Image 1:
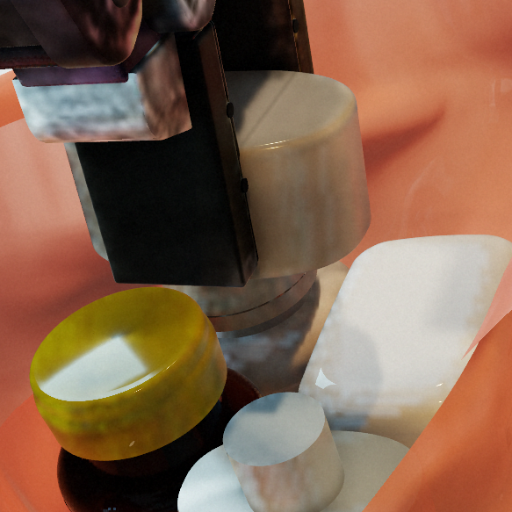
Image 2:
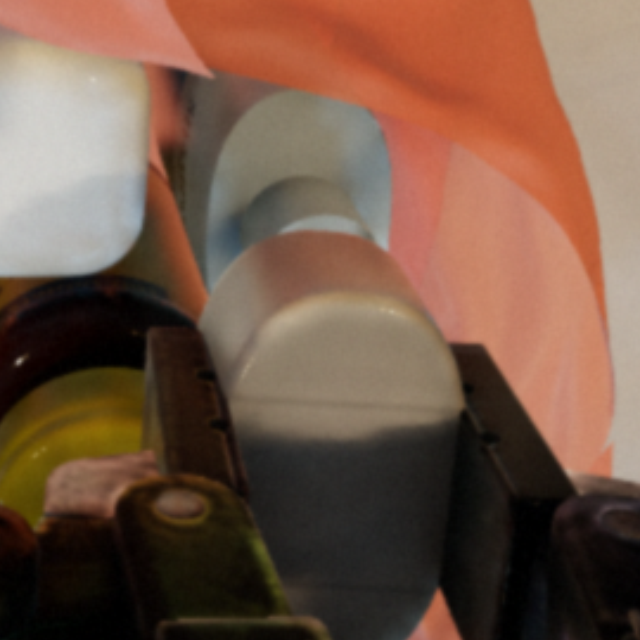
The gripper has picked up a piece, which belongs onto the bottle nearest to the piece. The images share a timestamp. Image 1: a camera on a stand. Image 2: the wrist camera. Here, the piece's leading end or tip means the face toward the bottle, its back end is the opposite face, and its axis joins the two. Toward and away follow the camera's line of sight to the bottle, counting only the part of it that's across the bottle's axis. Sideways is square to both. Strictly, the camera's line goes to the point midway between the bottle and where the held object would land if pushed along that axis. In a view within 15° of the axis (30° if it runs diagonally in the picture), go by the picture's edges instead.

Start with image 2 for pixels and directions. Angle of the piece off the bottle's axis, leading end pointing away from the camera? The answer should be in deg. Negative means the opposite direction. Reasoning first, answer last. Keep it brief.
If it were straight, the piece would be seen about 35° from end-on
It's seen about 28° from end-on
Its back end leans 35 - 28 = 7° nearer to the camera, so its leading end points further from the camera
Answer: 7
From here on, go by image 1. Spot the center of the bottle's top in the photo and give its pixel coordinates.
(273, 427)
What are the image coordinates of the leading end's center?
(227, 228)
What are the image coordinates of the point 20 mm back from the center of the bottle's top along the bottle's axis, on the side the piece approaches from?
(238, 338)
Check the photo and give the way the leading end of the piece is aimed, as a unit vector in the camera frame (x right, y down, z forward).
[0.20, 0.76, 0.62]
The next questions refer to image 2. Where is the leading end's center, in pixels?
(301, 409)
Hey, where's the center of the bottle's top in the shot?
(320, 272)
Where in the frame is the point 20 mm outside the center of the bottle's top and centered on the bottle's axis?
(354, 344)
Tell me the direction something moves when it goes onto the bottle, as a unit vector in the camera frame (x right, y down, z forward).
[-0.04, -0.37, 0.93]
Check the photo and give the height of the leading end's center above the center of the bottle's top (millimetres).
34.3 mm
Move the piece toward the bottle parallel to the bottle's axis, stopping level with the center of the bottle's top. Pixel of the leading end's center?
(250, 277)
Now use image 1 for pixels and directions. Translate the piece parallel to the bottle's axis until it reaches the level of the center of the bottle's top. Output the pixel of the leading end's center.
(286, 388)
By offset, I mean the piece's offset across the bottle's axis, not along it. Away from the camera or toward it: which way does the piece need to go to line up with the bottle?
toward
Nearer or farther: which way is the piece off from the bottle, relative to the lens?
Farther
